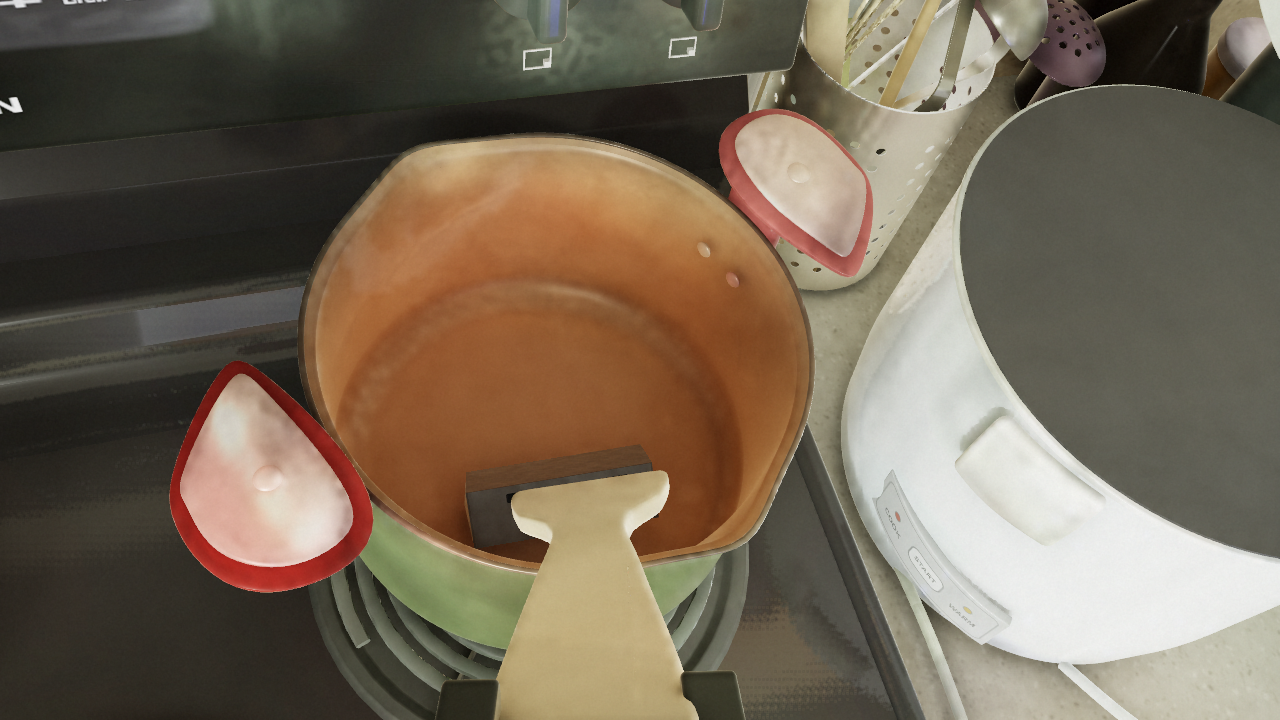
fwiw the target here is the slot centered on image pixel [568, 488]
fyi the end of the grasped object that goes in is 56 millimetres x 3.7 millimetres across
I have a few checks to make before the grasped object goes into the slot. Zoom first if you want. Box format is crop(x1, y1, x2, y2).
crop(360, 210, 870, 720)
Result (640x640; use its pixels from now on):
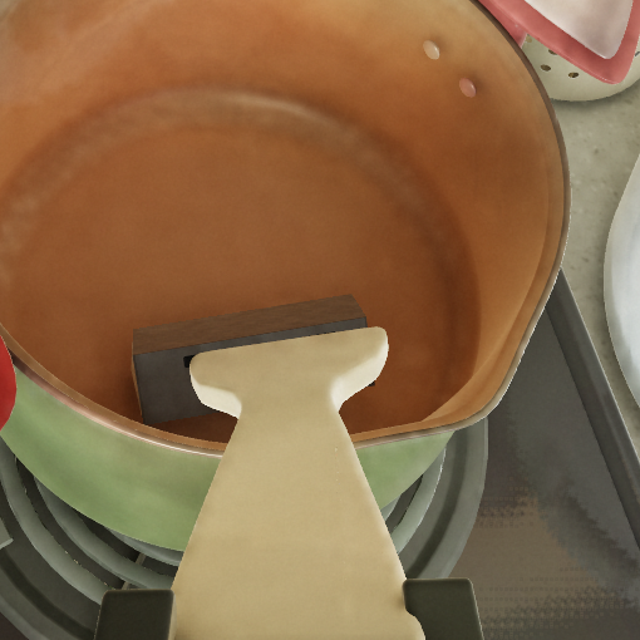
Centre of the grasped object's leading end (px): (289, 342)
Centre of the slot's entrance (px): (261, 349)
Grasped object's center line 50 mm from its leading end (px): (288, 365)
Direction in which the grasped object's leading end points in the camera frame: [-0.04, -0.01, 1.00]
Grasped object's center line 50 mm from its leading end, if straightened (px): (310, 393)
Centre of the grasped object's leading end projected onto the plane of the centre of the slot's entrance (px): (264, 278)
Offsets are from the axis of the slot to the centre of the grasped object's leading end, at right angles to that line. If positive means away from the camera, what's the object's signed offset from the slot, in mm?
-25 mm
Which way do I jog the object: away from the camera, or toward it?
away
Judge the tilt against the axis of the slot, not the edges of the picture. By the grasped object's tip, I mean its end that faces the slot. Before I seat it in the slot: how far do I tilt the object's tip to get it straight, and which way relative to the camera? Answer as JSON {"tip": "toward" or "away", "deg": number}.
{"tip": "toward", "deg": 10}
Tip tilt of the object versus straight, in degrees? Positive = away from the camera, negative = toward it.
+10°
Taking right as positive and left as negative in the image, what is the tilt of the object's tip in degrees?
3°
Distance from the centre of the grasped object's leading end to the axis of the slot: 27 mm
